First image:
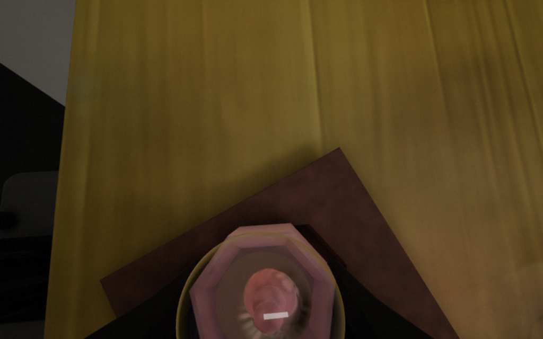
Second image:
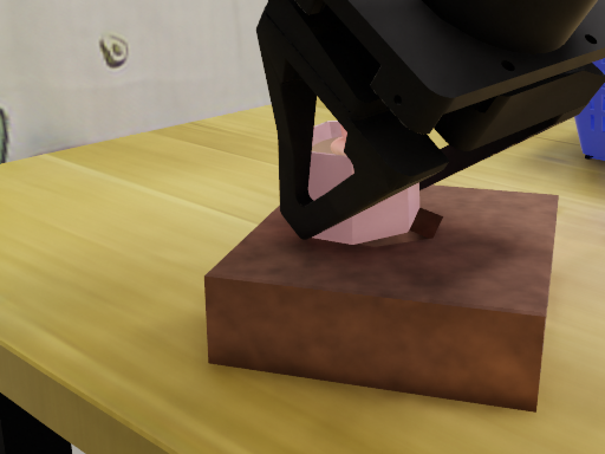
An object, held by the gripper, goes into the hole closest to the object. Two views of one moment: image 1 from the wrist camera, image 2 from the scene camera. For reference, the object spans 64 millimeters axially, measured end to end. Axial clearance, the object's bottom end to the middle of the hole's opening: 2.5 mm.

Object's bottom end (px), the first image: [268, 280]
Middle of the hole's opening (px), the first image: [286, 285]
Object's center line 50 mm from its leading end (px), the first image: [263, 313]
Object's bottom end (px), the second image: [354, 217]
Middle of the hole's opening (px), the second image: [373, 220]
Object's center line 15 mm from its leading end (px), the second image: [352, 179]
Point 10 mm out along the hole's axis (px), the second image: [373, 195]
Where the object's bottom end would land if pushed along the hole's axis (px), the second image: [354, 224]
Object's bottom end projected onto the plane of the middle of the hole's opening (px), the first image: [268, 279]
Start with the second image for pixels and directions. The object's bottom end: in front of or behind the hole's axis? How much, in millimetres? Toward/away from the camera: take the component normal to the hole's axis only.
In front, 4 mm
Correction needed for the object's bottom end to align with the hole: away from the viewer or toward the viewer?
Away
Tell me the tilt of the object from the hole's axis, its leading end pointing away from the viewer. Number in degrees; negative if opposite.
4
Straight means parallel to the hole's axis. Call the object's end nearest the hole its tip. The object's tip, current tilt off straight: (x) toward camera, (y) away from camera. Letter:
y
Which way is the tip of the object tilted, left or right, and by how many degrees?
Right, 3 degrees
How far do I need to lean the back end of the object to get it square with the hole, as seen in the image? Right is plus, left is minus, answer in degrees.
3°
